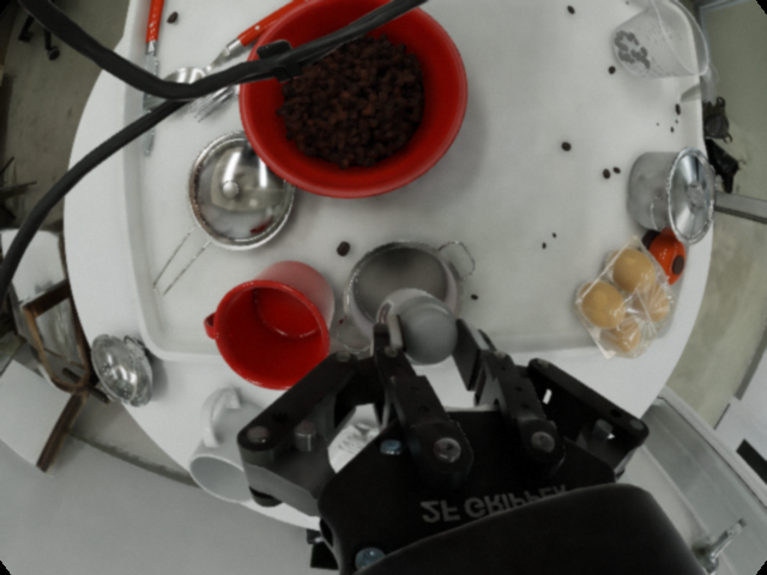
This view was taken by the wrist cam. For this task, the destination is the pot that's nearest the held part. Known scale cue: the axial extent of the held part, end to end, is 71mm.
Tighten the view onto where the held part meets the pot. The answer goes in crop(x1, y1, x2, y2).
crop(270, 190, 550, 470)
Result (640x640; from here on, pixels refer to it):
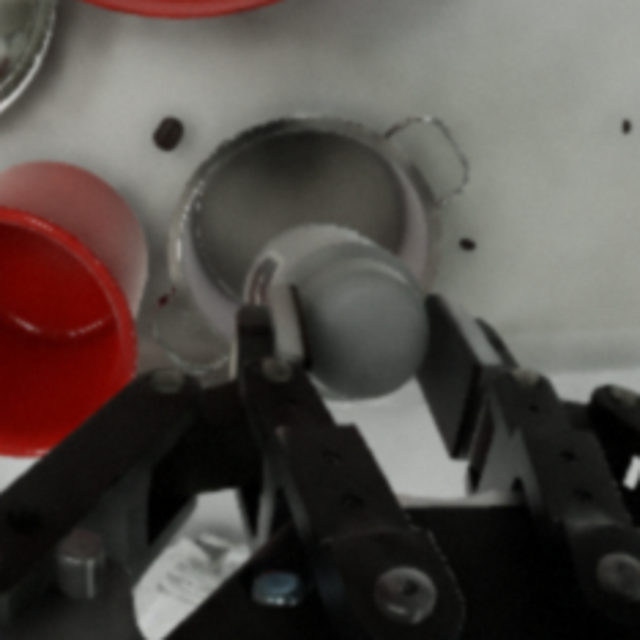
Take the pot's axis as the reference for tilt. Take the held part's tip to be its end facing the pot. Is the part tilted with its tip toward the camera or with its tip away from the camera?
It's tilted 17° with its tip away from the camera.
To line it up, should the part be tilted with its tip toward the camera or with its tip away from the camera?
Tilt it 17° with its tip toward the camera.
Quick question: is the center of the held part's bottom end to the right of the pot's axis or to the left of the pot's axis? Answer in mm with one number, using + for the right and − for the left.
0.5
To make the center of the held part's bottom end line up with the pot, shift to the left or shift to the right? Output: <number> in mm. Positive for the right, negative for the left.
-0.5
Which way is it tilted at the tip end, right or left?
left
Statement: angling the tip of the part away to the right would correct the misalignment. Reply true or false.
true
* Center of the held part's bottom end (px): x=320, y=299
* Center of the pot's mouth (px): x=306, y=254
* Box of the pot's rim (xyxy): [179, 128, 430, 366]
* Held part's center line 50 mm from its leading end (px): x=351, y=324
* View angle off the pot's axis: 22 degrees
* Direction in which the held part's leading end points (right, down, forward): [-0.07, -0.02, 1.00]
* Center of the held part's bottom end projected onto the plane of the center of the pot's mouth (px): x=307, y=253
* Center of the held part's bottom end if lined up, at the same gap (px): x=318, y=300
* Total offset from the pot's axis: 0.5 mm
